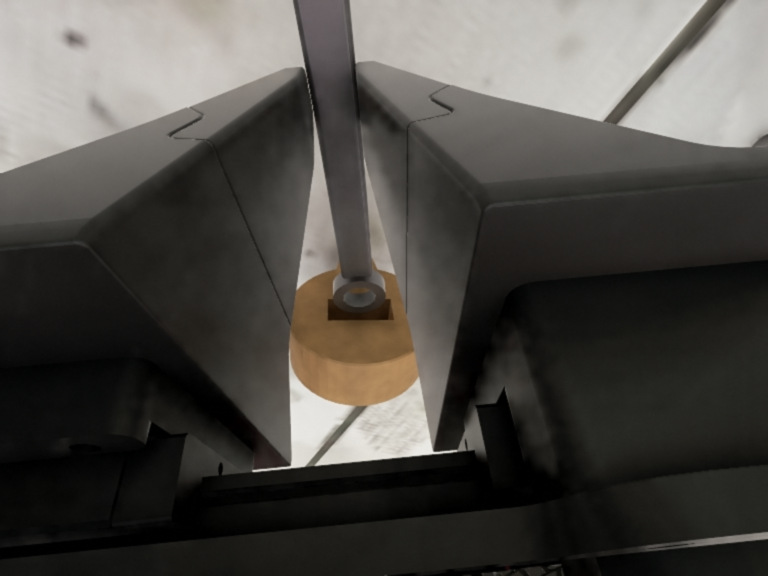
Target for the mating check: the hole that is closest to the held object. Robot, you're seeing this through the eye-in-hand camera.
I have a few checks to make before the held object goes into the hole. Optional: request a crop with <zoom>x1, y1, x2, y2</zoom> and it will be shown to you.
<zoom>220, 110, 490, 380</zoom>
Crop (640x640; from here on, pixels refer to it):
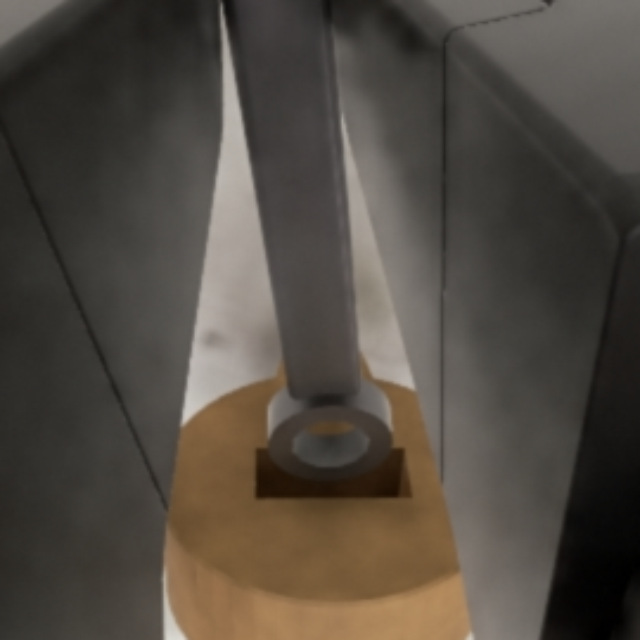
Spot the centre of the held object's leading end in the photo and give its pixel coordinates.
(334, 464)
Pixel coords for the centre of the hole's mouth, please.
(332, 472)
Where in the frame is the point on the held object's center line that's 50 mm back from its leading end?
(296, 203)
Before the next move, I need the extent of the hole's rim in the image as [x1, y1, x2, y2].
[254, 448, 412, 499]
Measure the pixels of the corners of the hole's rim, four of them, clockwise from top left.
(255, 448), (404, 448), (412, 497), (254, 499)
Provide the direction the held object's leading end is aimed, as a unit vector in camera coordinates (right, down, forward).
[0.04, 0.61, 0.79]
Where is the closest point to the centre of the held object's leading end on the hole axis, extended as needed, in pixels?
(332, 464)
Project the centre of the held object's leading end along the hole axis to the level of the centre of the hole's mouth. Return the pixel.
(333, 472)
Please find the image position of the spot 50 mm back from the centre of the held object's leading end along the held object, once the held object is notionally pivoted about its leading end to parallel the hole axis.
(353, 147)
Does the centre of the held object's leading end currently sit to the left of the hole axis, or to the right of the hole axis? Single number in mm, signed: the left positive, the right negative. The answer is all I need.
-0.2
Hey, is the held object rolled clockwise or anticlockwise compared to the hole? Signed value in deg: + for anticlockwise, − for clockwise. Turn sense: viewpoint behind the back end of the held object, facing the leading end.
-1
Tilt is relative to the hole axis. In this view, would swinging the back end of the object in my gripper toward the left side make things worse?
Yes
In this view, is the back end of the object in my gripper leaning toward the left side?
Yes
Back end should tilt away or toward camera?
away
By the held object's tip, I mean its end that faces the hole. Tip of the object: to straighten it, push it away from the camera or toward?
Toward
